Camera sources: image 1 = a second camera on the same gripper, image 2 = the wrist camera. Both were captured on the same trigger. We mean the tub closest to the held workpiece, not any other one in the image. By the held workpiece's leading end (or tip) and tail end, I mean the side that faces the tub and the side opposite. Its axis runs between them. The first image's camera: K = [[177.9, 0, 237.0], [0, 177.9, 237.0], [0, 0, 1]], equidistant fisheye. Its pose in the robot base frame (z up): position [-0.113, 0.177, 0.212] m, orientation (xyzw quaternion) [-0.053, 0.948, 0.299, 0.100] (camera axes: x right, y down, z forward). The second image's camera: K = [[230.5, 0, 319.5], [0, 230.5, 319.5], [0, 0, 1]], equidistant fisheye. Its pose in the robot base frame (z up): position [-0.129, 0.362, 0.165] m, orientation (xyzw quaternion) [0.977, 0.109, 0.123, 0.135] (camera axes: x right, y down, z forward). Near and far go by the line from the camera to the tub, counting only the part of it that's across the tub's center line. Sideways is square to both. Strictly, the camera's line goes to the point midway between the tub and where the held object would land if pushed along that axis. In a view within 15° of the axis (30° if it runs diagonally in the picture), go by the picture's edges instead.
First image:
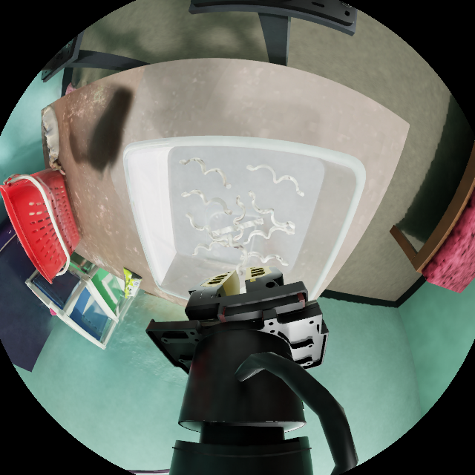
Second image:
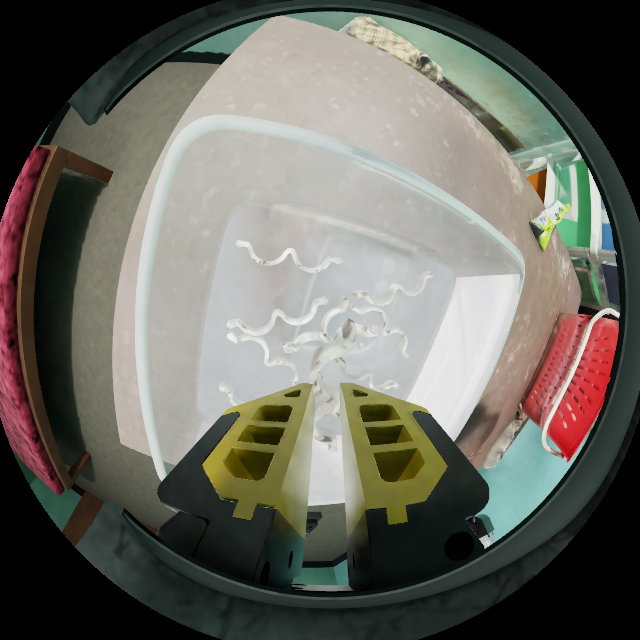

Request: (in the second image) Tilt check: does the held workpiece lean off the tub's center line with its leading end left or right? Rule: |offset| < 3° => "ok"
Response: Right
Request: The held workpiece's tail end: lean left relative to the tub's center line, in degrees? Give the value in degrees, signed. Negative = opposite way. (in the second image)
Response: 15.5
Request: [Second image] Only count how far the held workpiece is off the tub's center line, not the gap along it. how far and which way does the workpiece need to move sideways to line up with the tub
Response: 15.7 mm right
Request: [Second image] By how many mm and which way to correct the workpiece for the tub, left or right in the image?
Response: 15.7 mm right
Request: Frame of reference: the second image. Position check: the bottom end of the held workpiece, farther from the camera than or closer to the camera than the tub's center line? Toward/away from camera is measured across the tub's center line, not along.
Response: Closer
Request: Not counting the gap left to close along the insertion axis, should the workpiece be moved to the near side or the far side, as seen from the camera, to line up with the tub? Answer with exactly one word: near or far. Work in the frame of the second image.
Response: far
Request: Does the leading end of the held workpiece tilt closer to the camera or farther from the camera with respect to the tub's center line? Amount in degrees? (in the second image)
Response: 3.0° closer
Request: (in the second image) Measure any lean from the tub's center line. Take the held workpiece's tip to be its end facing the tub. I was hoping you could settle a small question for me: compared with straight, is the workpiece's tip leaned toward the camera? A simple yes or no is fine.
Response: Yes
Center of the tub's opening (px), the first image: (221, 253)
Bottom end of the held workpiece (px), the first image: (242, 267)
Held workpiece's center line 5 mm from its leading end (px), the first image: (242, 269)
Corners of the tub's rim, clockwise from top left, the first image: (121, 151), (360, 168), (296, 320), (159, 290)
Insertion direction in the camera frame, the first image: [0.22, -0.56, 0.80]
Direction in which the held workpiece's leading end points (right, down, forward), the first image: [0.04, -0.39, 0.92]
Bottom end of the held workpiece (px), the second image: (326, 394)
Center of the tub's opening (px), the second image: (363, 395)
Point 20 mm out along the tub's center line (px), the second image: (378, 418)
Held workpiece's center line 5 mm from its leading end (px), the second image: (326, 402)
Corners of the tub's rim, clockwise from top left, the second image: (188, 123), (526, 263), (422, 483), (170, 487)
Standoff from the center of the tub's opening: 9.3 mm
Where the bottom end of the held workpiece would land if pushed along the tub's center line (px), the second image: (322, 383)
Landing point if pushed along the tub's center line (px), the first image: (243, 261)
